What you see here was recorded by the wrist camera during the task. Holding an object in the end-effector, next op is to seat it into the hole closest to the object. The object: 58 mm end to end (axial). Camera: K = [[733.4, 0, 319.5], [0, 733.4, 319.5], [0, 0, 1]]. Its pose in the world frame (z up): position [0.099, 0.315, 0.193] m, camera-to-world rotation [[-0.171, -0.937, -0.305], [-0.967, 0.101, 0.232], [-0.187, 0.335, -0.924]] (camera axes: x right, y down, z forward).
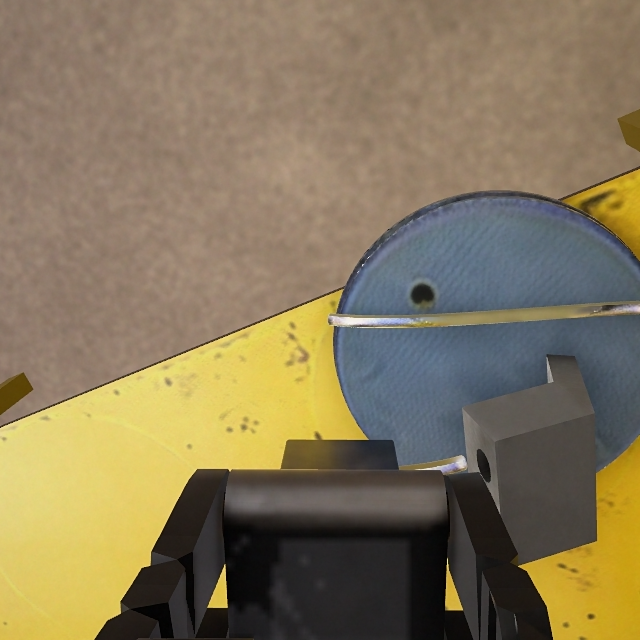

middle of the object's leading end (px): (466, 462)
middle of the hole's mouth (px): (483, 465)
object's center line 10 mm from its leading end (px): (423, 467)
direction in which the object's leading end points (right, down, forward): [0.99, -0.10, 0.13]
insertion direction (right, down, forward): [0.96, -0.23, 0.17]
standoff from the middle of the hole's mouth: 4 mm
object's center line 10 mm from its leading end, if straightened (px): (425, 474)
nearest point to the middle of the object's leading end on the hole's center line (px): (465, 470)
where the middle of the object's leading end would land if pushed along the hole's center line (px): (484, 457)
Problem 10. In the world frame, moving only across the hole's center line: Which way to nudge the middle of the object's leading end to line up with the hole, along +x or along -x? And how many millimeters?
-x, 3 mm
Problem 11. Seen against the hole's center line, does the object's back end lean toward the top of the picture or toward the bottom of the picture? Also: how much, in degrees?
up, 8 degrees
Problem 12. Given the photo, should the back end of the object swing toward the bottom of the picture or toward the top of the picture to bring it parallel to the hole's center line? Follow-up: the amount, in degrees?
down, 8 degrees
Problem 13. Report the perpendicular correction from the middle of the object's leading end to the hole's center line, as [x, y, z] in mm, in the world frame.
[-2.6, 0.4, -0.8]
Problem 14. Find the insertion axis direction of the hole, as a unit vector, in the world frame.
[0.00, -0.91, -0.41]
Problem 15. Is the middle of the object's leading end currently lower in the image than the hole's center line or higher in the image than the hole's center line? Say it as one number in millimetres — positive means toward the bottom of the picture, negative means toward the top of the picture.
-2
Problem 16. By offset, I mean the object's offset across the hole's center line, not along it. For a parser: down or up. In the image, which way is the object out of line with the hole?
up
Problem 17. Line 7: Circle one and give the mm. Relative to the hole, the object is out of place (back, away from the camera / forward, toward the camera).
Forward, toward the camera, 2 mm
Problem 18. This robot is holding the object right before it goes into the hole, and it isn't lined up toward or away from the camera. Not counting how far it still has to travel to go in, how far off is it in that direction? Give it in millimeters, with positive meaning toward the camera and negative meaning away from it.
+2 mm
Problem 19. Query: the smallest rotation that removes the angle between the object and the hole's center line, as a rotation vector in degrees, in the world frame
[5, -3, 6]
